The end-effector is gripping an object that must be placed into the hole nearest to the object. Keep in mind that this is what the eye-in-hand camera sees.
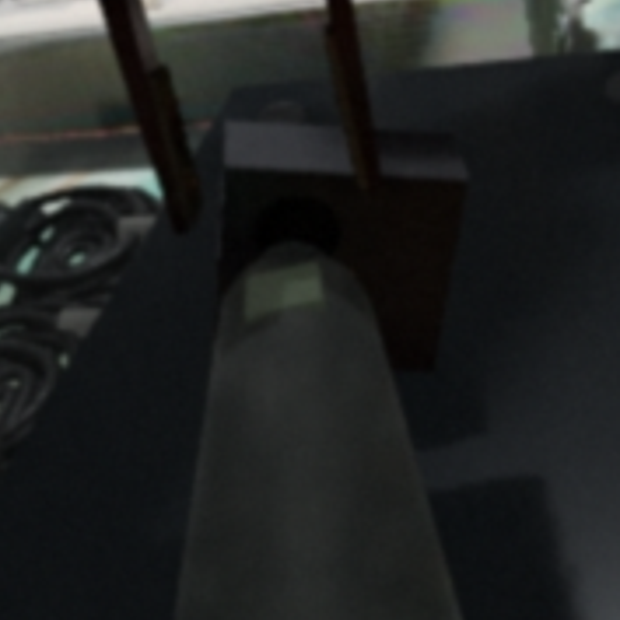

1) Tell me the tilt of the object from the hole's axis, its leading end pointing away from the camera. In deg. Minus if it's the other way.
16

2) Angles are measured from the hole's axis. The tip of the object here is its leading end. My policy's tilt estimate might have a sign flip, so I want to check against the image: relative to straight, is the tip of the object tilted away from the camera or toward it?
The tip is tilted away from the camera.
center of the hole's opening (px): (296, 234)
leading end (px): (293, 281)
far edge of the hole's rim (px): (299, 271)
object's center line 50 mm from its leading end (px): (298, 356)
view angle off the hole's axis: 33°
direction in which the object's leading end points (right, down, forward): [0.04, -0.20, 0.98]
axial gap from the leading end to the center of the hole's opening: 19 mm
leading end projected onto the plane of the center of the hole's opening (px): (290, 242)
